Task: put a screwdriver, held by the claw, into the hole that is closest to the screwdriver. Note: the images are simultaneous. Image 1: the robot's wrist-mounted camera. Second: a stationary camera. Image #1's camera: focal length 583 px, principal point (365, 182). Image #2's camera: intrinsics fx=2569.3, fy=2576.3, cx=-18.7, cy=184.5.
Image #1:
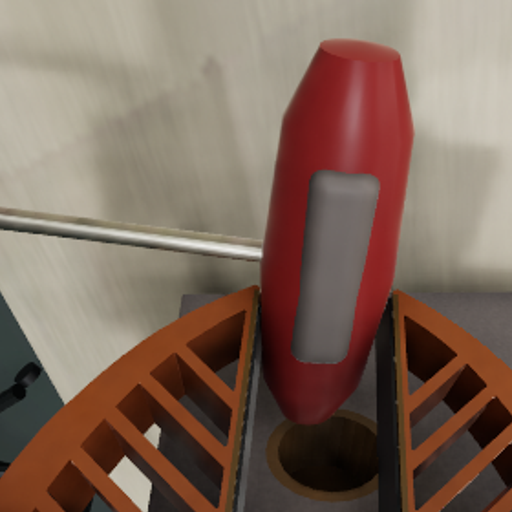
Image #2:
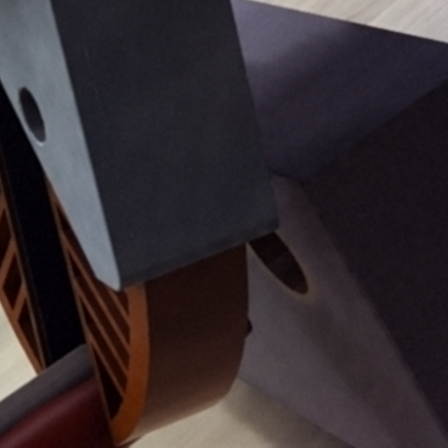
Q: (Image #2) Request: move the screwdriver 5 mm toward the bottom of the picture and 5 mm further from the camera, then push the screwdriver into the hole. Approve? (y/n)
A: No. That move goes the wrong way. Shift the screwdriver 5 mm toward the top of the picture and 5 mm further from the camera. Then push it straight in.
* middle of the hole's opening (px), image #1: (331, 451)
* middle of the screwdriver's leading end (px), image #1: (306, 409)
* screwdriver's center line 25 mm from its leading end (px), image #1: (318, 331)
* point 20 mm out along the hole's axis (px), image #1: (340, 396)
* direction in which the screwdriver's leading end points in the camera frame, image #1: [-0.15, 0.83, 0.53]
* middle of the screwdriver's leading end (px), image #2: (239, 306)
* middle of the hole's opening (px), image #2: (270, 249)
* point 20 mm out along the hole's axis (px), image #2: (183, 311)
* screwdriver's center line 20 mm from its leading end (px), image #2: (149, 367)
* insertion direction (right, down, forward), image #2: [0.82, -0.56, 0.16]
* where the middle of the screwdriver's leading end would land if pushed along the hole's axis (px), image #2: (292, 269)
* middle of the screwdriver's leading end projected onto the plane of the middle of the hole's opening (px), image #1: (302, 441)
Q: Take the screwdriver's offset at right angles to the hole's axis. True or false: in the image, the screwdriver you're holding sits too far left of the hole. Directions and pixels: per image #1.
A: True
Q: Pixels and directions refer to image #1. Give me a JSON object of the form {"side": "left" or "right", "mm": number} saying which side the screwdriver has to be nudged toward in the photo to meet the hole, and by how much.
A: {"side": "right", "mm": 7}
